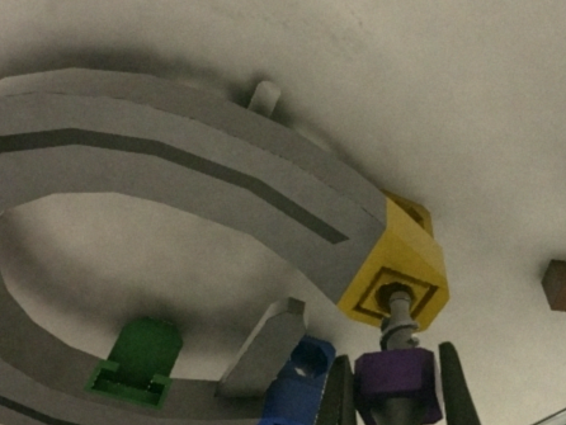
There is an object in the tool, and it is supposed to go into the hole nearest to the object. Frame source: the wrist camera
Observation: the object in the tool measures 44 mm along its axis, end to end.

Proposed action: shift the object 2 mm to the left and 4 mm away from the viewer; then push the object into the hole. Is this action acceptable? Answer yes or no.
No. Tilt the object's rear end 3 degrees to the right and 10 degrees toward the viewer, pivoting on its leading end. Then make that move, and push it straight in.
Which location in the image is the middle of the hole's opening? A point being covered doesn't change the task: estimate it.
(394, 298)
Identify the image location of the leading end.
(400, 295)
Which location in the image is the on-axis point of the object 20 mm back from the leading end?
(399, 357)
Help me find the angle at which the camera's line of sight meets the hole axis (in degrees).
45
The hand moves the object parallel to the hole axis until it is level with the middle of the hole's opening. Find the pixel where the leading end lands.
(399, 289)
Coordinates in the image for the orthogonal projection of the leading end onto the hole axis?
(394, 304)
